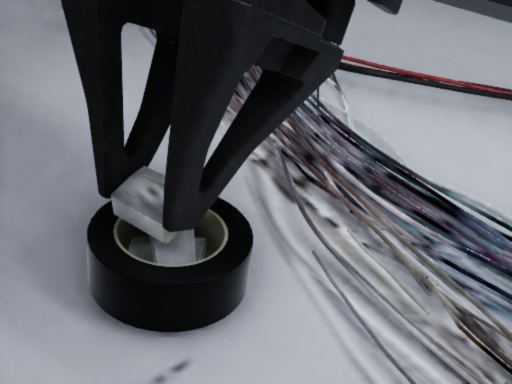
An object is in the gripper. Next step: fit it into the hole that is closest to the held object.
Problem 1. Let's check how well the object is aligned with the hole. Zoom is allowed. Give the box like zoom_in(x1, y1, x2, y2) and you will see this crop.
zoom_in(40, 114, 310, 384)
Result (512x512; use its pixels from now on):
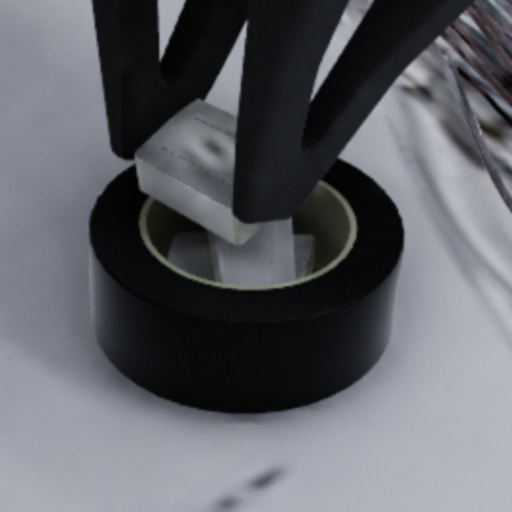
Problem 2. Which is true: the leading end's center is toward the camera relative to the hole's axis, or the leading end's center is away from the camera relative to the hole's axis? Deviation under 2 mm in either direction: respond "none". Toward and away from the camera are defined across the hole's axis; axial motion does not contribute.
away
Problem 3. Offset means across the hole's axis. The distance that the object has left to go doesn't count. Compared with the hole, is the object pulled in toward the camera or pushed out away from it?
Pushed out
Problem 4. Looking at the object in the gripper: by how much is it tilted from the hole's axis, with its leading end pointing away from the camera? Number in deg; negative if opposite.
5.5
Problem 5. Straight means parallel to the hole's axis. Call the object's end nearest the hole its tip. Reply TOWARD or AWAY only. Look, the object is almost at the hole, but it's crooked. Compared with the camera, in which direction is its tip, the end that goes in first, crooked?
AWAY
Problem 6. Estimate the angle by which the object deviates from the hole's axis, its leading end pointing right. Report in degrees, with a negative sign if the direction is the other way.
6.2
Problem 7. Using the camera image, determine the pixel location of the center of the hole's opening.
[249, 220]
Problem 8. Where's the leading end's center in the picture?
[218, 186]
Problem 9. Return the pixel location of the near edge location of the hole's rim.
[247, 285]
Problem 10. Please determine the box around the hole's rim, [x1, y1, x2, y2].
[145, 164, 350, 285]
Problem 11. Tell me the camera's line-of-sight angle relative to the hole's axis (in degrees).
53.6 degrees
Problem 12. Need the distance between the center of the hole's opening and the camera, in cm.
23.8 cm
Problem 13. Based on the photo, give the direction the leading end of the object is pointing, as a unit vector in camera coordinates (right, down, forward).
[-0.01, 0.78, 0.63]
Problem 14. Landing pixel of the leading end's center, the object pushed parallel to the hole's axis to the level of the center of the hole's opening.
[217, 203]
